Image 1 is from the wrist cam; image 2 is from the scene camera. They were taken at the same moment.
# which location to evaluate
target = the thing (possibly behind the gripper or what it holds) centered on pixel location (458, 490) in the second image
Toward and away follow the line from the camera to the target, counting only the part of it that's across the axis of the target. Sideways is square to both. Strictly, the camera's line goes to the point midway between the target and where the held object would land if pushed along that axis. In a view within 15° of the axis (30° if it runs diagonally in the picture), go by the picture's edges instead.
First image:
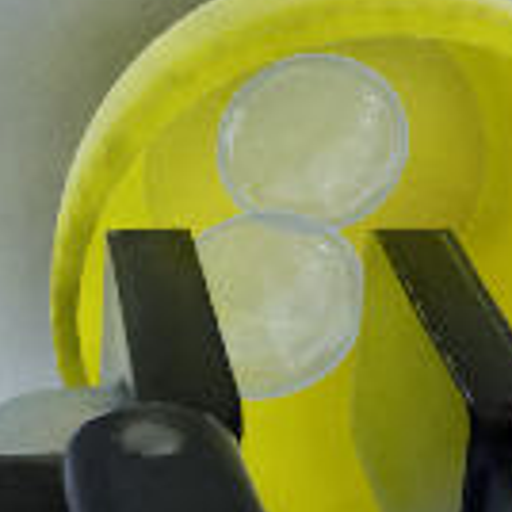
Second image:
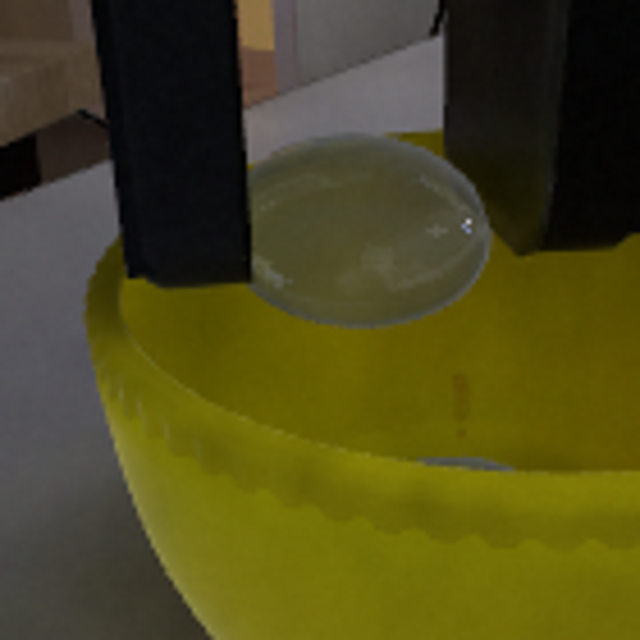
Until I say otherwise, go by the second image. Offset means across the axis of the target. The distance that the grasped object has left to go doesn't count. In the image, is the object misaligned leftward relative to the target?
Yes
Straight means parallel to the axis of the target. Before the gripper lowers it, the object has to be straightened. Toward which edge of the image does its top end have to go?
Left
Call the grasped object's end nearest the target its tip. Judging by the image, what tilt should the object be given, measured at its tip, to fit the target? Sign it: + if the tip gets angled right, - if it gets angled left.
4°
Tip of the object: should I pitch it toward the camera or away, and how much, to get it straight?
Toward, 10°
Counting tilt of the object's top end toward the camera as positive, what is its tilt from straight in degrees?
10°
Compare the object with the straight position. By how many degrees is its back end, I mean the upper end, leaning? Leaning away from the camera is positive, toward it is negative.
-10°
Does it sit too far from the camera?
No.
